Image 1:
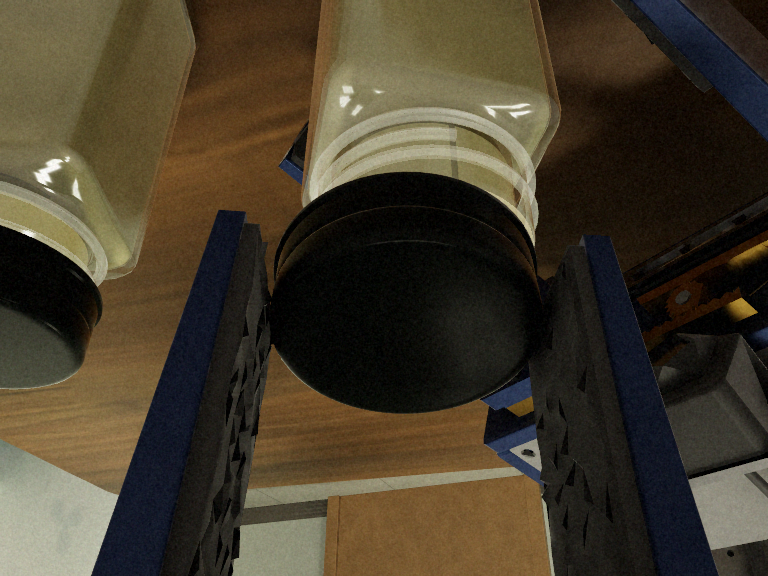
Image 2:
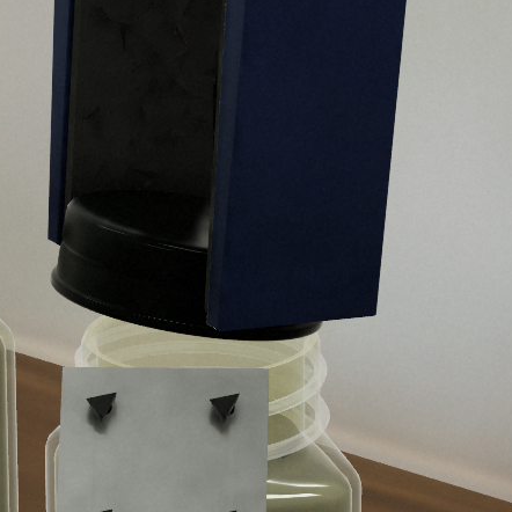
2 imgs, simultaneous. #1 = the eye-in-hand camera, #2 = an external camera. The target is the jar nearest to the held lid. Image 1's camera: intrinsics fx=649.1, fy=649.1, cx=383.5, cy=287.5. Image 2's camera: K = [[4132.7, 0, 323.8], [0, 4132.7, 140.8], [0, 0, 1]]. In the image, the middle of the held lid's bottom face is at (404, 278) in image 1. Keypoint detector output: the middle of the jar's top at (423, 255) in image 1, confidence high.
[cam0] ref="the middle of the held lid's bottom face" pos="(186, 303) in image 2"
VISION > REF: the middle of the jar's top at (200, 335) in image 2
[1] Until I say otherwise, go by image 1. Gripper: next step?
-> Swing the held lid's tail end 12° further from the camera, pivoting on its leading end. Shift the held lid 3 mm to the right. Then slide it straight on.
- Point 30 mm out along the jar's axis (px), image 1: (429, 431)
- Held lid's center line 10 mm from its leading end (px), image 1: (405, 325)
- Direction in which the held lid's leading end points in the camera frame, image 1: [0.01, -0.70, 0.71]
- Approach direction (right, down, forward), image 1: [0.01, -0.83, 0.56]
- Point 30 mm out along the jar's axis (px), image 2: (199, 144)
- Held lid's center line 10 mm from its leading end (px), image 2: (197, 239)
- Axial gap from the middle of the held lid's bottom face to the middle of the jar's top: 4 mm
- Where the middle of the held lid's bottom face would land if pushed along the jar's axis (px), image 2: (186, 330)
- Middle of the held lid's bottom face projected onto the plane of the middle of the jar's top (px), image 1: (404, 257)
